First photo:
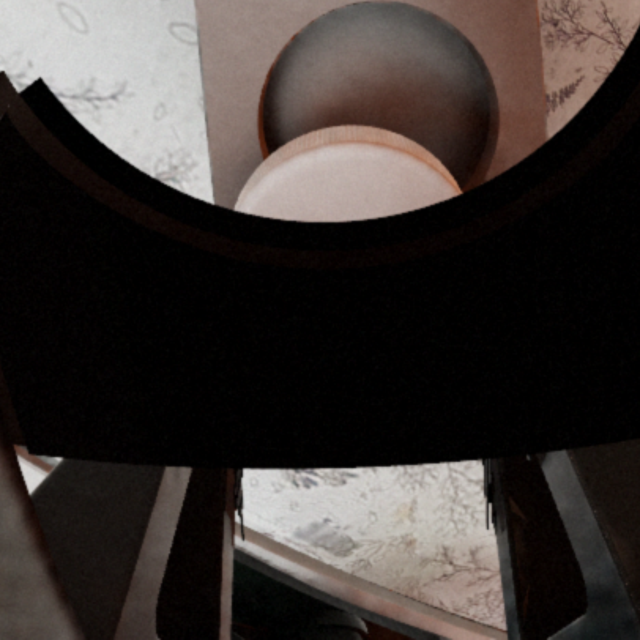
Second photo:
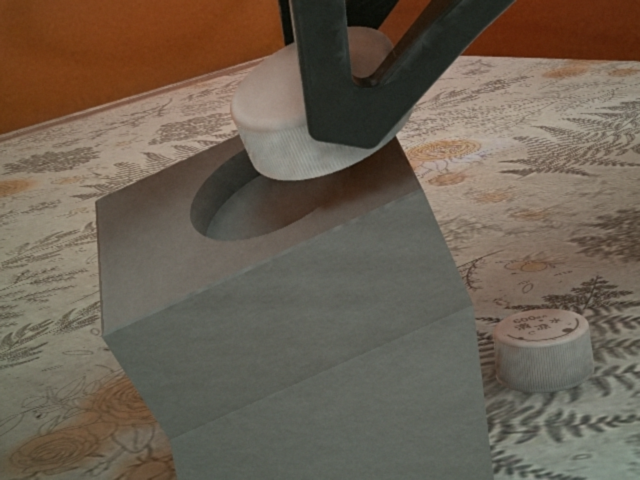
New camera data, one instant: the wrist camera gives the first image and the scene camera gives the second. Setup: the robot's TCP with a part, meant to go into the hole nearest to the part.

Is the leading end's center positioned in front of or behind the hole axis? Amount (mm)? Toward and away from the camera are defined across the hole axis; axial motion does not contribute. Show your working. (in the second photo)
Leading end at [332, 125], hole at [271, 181]
Gap along the axis ≈ 10.1 mm
Pushed straight in, it lands at [349, 161]
Its miss has a component of 16.4 px toward the viewer
Scale that way ≈ 2.14 px/mm
Offset = 16.4 / 2.14 = 7.7 mm
=> in front, 7.7 mm
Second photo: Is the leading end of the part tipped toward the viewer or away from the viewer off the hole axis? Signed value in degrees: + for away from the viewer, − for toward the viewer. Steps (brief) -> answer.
Leading end at [332, 125]
10 mm back along its center line: [315, 89]
If it were straight, that would be at [315, 89]
The difference has a component of 0.1 px away from the viewer
At about 2.04 px/mm, that's 0.1 / 2.04 = 0.0 mm
Its rear end leans asin(0.0 / 10) = 0° that way
=> 0
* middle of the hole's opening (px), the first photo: [379, 122]
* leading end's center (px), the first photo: [351, 244]
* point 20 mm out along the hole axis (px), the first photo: [387, 138]
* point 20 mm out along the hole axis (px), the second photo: [236, 111]
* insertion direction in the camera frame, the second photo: [0.38, 0.75, 0.53]
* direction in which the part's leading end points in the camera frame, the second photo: [0.38, 0.76, 0.53]
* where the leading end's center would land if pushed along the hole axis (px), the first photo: [350, 229]
